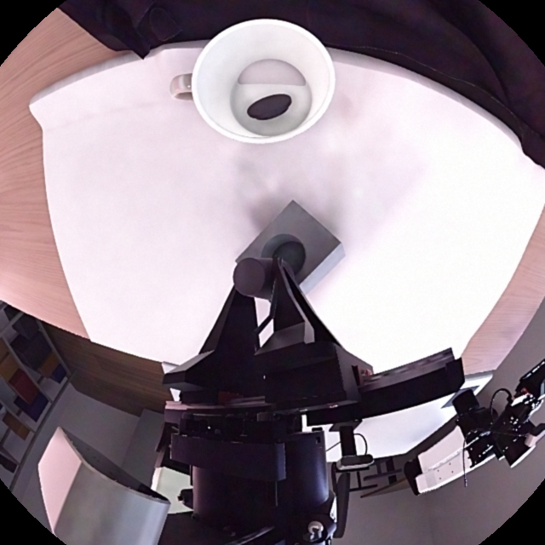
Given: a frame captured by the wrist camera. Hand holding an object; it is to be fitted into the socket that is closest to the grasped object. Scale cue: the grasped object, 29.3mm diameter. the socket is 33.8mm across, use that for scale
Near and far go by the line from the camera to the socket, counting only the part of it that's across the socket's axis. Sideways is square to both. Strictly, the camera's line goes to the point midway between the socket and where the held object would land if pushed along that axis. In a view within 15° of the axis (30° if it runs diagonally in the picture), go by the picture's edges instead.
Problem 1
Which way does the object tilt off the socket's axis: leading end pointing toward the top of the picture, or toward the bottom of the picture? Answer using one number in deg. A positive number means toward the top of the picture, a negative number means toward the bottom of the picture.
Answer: 5
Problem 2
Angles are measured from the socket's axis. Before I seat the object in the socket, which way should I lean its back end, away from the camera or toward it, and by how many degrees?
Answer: Toward the camera, by 3 degrees.
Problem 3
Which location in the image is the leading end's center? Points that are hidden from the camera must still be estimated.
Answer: (274, 279)
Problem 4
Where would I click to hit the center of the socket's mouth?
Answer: (282, 256)
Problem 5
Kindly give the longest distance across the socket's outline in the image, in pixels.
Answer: 47 px
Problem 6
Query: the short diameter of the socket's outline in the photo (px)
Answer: 43 px
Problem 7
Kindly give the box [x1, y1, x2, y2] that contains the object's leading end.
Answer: [256, 258, 294, 301]
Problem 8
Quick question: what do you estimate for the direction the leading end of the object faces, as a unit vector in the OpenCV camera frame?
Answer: [0.44, 0.08, 0.90]
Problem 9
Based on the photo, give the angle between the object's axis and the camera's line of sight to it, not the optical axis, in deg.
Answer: 26°
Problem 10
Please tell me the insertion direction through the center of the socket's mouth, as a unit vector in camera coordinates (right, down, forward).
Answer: [0.36, 0.14, 0.92]
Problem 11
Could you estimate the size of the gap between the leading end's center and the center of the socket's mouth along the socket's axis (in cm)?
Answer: 0.6 cm
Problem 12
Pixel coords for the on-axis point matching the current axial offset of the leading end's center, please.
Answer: (279, 254)
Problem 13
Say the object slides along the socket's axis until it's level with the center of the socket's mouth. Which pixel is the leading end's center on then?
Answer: (277, 280)
